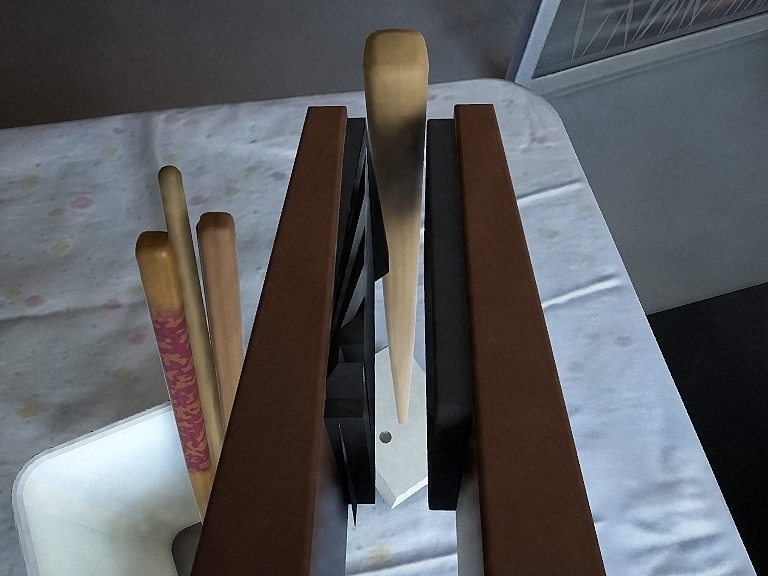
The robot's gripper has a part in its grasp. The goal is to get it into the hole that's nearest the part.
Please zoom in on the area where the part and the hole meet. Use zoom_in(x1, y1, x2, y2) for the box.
zoom_in(350, 380, 450, 480)
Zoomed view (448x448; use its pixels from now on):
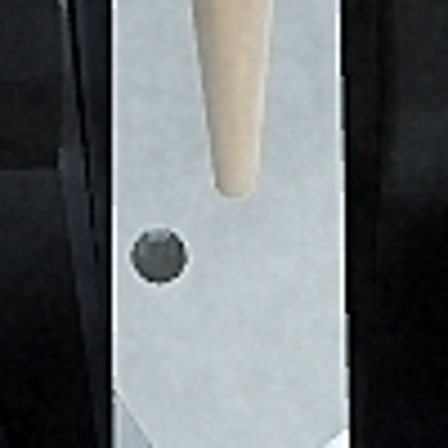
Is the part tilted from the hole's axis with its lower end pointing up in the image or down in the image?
Up
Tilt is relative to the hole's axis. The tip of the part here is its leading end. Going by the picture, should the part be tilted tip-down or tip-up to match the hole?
tip-down
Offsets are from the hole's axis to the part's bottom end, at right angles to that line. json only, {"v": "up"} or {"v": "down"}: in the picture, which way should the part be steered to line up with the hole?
{"v": "down"}
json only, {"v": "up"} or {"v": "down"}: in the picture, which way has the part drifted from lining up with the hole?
{"v": "up"}
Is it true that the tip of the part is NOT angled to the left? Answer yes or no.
yes
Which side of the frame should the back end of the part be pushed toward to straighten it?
Right
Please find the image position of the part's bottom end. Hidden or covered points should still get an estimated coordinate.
(235, 180)
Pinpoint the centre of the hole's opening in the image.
(159, 256)
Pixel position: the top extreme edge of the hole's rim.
(159, 228)
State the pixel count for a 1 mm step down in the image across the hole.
9.3
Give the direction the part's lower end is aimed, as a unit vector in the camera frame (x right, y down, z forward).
[0.03, 0.35, 0.94]
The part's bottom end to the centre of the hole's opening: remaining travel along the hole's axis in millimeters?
Unclear when looking along the axis: about 0 to 24 mm. A side view would help.
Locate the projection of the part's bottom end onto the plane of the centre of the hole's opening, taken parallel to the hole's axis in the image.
(219, 224)
